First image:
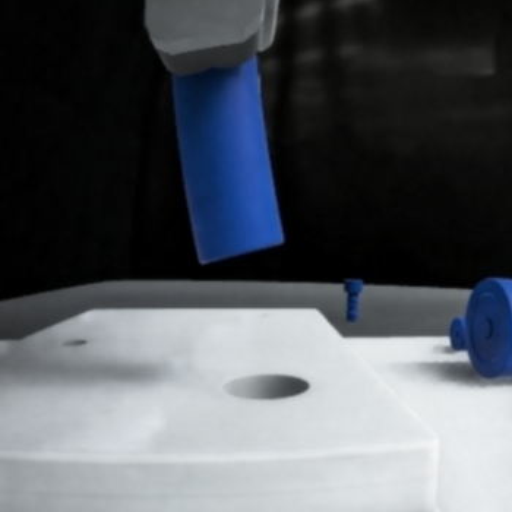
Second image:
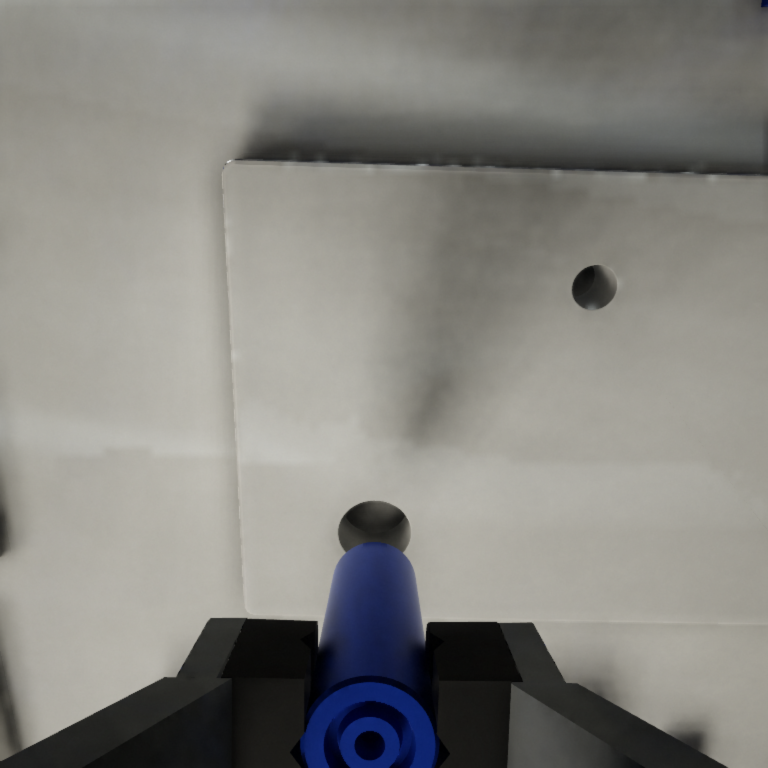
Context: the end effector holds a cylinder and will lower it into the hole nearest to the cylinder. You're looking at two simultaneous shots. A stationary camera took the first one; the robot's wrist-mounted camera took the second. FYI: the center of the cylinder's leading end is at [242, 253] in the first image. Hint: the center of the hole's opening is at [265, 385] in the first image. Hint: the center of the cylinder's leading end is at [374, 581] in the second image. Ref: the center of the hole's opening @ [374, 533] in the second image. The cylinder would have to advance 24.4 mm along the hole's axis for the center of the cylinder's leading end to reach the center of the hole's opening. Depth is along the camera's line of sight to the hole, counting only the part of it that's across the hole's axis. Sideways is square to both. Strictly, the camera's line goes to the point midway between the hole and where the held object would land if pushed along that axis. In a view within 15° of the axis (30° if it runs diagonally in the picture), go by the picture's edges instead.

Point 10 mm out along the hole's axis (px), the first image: [264, 332]
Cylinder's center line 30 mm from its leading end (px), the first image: [216, 96]
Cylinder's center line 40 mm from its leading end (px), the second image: [371, 699]
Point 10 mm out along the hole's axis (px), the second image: [374, 558]
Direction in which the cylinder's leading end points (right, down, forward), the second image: [-0.01, -0.07, 1.00]
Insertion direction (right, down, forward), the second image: [-0.01, -0.32, 0.95]
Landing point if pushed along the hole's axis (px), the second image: [375, 516]
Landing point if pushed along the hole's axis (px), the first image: [242, 385]
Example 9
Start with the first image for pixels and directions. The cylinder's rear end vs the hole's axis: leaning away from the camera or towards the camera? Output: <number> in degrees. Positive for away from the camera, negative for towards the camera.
0
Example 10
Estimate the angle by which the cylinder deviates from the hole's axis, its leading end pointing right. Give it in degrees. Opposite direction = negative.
+15
